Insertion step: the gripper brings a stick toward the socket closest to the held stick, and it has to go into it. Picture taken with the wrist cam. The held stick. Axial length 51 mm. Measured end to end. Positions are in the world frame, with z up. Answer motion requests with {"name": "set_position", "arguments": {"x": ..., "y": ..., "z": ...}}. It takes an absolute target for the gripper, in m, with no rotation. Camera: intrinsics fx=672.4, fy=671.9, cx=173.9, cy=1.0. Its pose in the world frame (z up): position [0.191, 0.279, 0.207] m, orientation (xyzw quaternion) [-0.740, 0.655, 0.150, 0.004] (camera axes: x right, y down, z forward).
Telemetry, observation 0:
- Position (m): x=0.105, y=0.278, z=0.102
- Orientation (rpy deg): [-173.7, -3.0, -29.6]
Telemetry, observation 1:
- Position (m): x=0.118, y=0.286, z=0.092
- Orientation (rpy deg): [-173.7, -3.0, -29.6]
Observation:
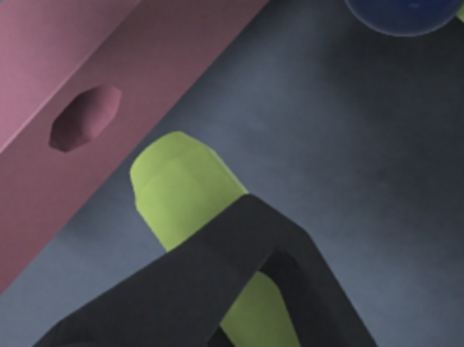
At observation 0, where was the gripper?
x=0.105, y=0.278, z=0.102
